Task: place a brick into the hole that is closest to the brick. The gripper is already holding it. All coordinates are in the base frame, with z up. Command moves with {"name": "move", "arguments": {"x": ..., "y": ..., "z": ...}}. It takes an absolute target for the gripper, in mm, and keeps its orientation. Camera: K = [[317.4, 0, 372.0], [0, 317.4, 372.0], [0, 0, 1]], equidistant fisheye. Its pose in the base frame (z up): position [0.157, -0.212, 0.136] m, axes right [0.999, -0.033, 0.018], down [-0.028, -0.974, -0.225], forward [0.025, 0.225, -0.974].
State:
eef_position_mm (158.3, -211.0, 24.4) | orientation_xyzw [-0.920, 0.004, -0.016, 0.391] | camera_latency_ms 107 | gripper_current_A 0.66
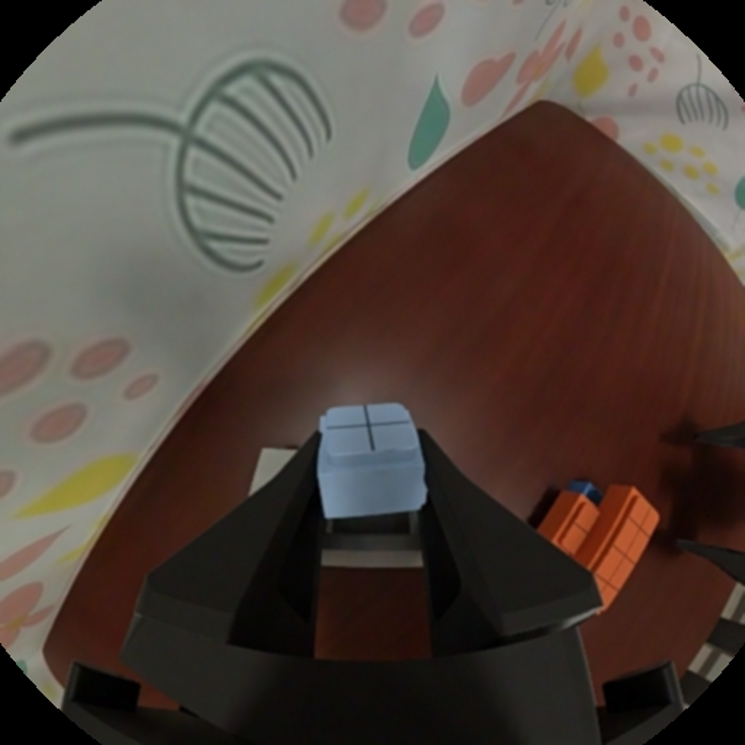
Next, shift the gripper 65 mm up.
{"name": "move", "arguments": {"x": 158.3, "y": -211.0, "z": 89.4}}
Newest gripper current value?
0.66 A
